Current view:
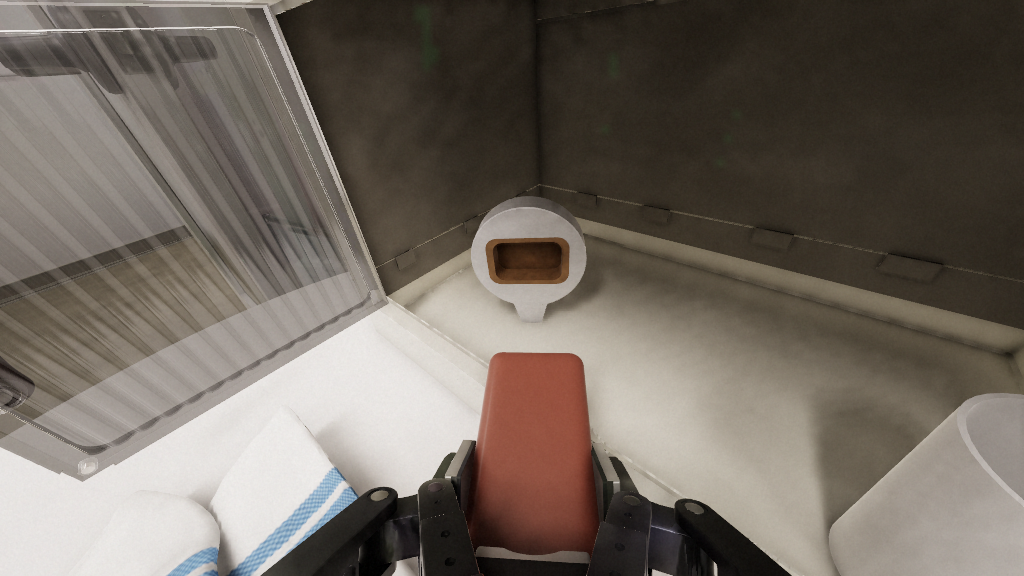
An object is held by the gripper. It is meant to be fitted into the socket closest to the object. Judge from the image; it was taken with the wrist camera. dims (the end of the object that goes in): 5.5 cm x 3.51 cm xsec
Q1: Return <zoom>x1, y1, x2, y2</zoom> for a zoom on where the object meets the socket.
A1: <zoom>340, 106, 810, 576</zoom>
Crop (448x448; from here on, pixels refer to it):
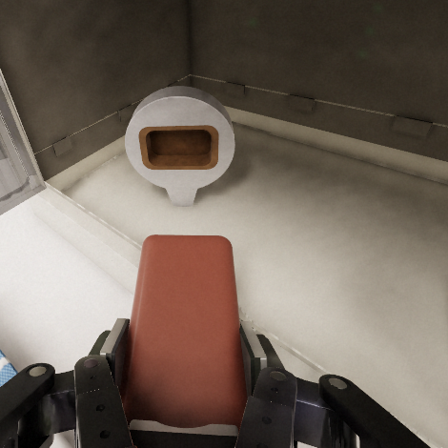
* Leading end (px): [187, 246]
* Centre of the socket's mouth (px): [178, 148]
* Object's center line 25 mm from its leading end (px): [186, 282]
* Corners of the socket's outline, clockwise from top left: [144, 130], [211, 129], [211, 166], [149, 166]
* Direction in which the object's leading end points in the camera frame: [0.08, -0.68, 0.73]
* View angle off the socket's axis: 32°
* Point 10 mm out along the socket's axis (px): [177, 155]
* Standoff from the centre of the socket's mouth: 99.9 mm
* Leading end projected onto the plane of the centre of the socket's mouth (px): [192, 159]
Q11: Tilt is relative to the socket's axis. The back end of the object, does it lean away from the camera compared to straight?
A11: Yes
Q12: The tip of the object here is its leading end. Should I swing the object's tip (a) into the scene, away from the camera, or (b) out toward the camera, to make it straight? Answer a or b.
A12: a
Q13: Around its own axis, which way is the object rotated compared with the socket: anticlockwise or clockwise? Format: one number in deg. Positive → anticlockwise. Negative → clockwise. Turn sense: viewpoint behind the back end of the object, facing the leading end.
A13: -1
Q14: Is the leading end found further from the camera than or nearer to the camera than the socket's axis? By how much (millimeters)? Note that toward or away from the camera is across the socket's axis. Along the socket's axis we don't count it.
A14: 9.7 mm further
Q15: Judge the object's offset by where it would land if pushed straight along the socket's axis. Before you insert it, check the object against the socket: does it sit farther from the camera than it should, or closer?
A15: Farther
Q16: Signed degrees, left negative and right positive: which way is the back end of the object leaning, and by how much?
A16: +2°
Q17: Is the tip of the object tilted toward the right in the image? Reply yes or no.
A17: no
